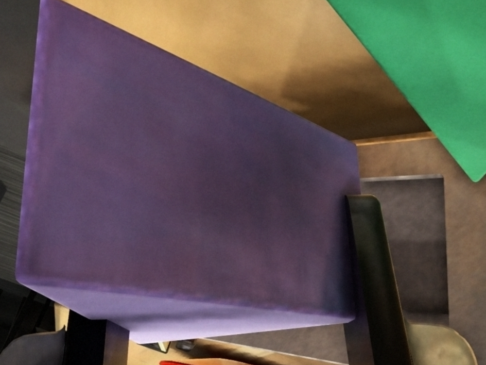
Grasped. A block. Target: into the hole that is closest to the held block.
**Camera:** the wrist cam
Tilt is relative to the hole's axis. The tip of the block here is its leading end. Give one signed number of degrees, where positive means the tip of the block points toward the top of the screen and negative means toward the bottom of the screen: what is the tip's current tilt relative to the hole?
-12
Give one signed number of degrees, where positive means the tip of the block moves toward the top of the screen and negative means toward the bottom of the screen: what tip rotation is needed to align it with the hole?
12
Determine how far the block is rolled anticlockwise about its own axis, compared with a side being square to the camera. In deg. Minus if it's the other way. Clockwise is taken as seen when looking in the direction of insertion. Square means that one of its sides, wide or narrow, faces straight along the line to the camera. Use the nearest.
16
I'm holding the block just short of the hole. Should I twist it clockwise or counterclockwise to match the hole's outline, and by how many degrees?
Clockwise, 11 degrees.
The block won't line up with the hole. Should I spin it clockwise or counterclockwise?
Spin it 11° clockwise.
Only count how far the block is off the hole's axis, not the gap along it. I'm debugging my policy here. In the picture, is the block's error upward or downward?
Upward
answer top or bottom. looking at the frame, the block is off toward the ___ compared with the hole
top
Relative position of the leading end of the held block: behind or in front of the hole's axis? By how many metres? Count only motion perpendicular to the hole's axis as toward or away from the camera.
Behind, 0.0019 m
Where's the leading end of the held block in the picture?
(236, 255)
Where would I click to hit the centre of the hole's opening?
(320, 249)
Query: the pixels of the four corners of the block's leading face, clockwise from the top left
(143, 211), (359, 142), (374, 320), (139, 344)
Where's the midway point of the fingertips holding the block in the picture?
(235, 205)
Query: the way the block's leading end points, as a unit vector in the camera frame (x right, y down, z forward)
[0.66, 0.20, 0.73]
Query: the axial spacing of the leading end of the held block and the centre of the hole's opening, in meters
0.0323 m
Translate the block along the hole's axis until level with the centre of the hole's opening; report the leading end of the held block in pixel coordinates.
(314, 246)
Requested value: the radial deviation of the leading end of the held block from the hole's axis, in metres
0.0021 m
